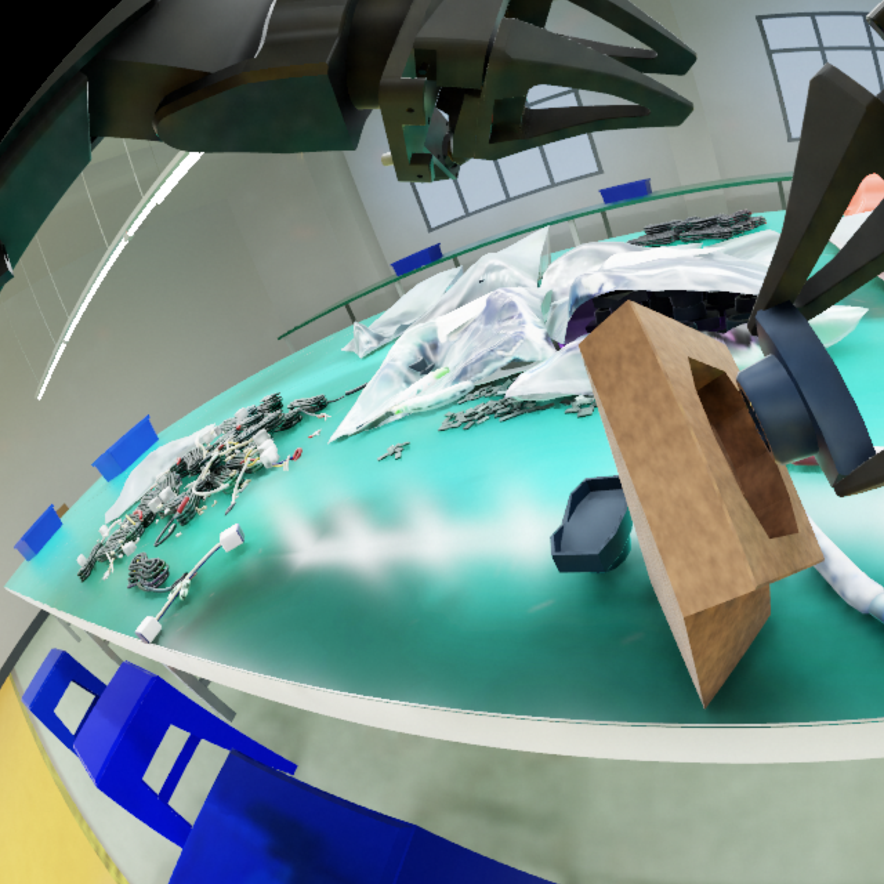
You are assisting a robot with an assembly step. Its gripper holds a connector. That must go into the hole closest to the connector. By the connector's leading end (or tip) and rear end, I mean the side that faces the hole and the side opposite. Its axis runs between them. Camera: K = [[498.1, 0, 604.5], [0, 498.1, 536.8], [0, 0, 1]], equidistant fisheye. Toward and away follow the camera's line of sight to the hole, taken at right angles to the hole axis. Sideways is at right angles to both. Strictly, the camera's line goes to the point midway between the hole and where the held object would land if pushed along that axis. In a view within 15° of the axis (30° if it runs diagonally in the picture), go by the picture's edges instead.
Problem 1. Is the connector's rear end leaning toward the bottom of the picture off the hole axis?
Yes
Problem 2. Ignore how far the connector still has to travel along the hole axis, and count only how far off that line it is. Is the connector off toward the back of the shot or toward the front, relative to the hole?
Toward the front
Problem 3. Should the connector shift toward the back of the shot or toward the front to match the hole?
Toward the back
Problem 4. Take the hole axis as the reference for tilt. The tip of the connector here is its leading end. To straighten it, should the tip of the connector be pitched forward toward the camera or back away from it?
The tip should be pitched back away from the camera.
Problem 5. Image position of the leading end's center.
[755, 420]
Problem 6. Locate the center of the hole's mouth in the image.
[746, 445]
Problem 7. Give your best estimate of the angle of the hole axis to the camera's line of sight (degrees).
70°
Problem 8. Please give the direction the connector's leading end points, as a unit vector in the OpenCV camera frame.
[-0.88, 0.39, 0.29]
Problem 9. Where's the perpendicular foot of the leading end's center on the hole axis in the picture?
[766, 433]
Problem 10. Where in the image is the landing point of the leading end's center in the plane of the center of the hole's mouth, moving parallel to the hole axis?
[735, 432]
